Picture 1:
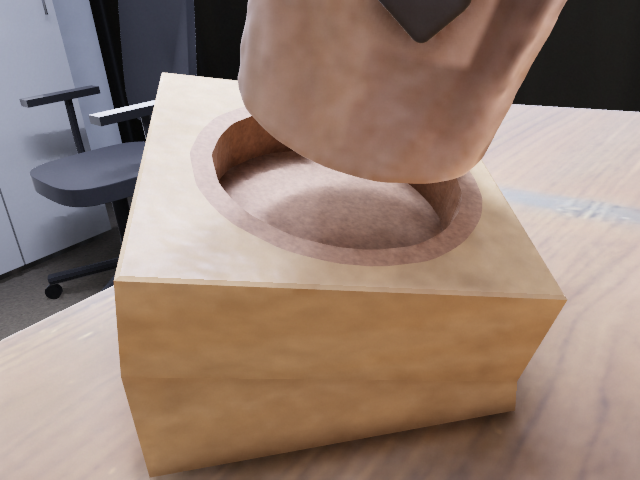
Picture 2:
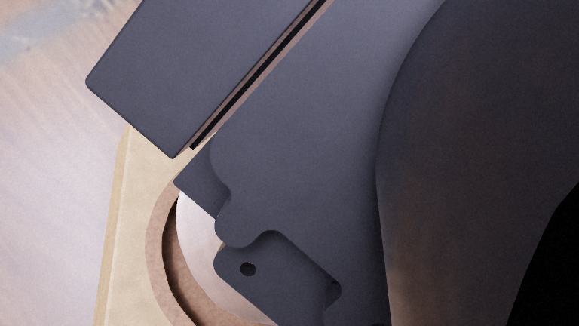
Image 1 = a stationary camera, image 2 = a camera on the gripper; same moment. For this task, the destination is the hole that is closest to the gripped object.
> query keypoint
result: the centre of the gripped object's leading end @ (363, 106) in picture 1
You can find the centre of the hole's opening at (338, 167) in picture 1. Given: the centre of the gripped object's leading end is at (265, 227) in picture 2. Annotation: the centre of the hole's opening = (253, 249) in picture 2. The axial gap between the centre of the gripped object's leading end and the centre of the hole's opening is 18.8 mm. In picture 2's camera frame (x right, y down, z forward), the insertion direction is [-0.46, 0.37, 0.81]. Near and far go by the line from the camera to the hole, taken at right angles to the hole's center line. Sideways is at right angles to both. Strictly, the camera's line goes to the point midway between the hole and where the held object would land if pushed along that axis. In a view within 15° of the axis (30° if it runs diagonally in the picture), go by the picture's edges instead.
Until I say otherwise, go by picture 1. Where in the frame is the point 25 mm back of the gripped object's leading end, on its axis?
(391, 20)
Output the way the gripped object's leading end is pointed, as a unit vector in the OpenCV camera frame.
[-0.24, 0.71, 0.67]
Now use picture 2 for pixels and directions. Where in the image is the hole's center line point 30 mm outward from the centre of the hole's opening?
(286, 230)
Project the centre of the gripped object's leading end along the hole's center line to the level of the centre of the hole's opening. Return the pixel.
(246, 239)
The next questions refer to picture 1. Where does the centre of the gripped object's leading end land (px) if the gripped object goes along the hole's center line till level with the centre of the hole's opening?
(350, 163)
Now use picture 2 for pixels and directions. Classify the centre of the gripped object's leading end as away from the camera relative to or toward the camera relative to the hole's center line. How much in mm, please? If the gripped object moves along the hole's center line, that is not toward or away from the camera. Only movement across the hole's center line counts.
0 mm
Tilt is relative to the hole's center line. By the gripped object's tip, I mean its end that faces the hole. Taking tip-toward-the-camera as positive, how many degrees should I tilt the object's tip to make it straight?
-6 degrees
